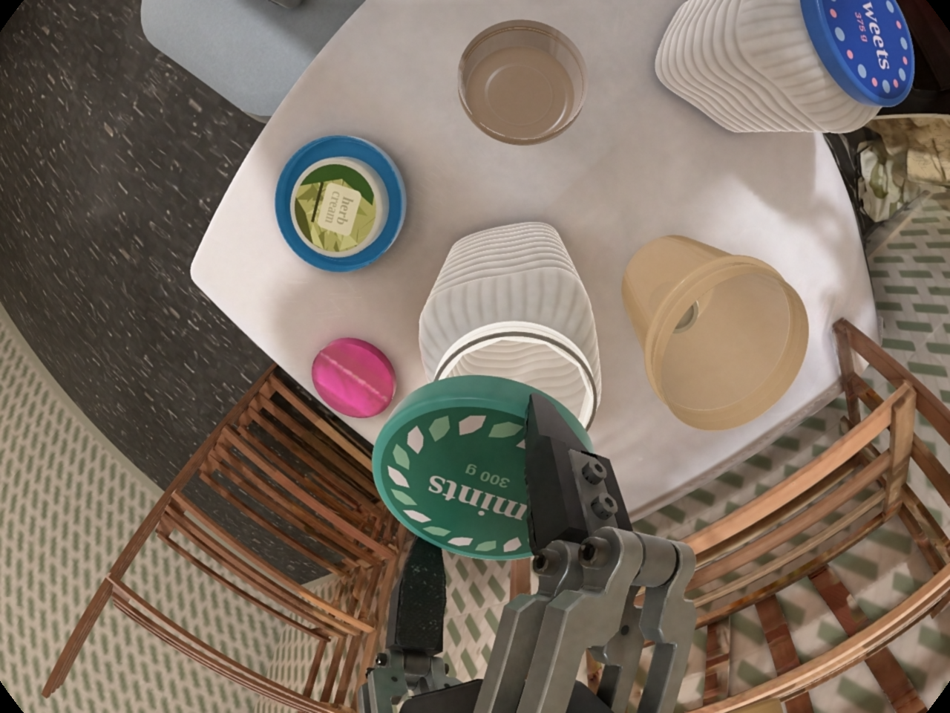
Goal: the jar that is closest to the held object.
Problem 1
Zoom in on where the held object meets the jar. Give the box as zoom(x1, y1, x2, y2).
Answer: zoom(190, 230, 610, 650)
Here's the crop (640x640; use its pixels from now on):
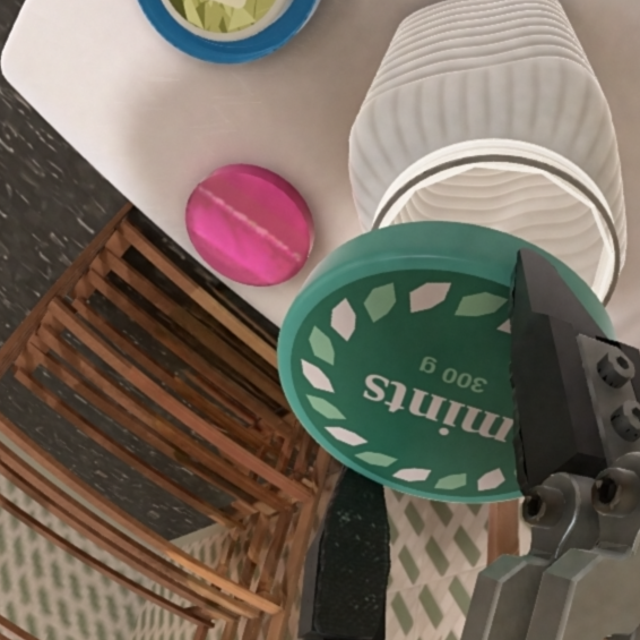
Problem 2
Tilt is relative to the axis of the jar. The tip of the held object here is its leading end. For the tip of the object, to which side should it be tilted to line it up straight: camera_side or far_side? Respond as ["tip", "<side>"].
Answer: ["tip", "camera_side"]
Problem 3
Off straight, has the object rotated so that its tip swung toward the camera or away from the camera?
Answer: Away from the camera
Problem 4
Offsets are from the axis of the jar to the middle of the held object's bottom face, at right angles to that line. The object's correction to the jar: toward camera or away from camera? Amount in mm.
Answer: Away from camera, 5 mm.
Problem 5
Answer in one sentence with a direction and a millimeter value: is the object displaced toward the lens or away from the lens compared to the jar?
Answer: It is displaced 5 mm toward the lens.
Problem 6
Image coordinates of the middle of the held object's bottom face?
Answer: (450, 368)
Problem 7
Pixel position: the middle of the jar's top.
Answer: (493, 272)
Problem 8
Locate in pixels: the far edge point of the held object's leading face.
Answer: (447, 471)
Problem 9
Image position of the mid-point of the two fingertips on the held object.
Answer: (430, 349)
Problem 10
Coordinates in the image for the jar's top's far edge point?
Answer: (487, 363)
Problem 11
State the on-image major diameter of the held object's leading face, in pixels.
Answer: 331 px
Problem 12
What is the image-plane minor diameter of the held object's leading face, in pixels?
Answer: 246 px
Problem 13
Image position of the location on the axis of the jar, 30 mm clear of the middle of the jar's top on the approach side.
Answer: (492, 333)
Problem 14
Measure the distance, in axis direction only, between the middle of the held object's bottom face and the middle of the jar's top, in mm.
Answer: 50 mm
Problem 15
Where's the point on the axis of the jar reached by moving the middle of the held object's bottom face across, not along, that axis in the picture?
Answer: (492, 383)
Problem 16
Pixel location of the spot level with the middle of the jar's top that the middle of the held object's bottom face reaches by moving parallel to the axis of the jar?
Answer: (459, 258)
